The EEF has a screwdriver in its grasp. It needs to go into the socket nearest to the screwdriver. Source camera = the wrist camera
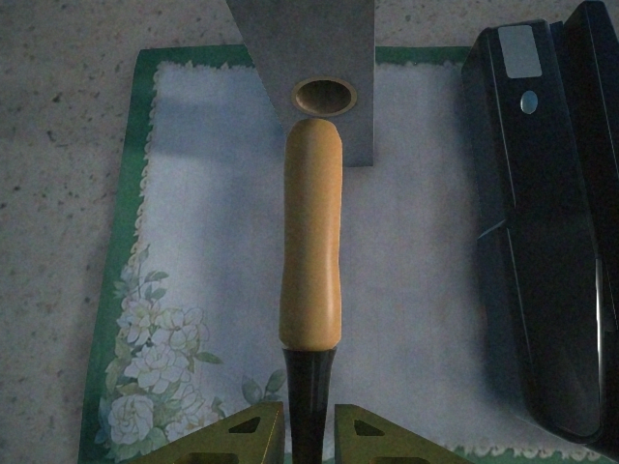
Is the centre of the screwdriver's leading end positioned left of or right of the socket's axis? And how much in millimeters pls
2.5 mm left

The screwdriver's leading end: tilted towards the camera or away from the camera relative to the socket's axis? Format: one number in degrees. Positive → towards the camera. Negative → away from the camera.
5

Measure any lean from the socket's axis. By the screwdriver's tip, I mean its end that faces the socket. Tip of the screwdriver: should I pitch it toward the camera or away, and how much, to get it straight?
Away, 5°

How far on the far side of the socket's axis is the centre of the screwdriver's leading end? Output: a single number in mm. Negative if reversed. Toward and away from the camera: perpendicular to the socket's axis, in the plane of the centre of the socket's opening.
-6.4

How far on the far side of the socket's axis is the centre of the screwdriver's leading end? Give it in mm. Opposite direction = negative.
-6.4
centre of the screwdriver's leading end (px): [313, 124]
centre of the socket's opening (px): [323, 98]
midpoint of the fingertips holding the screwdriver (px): [309, 421]
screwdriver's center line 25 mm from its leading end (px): [311, 220]
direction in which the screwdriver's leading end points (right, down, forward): [0.02, -0.99, 0.16]
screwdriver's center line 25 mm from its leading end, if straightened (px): [310, 218]
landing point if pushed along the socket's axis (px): [315, 83]
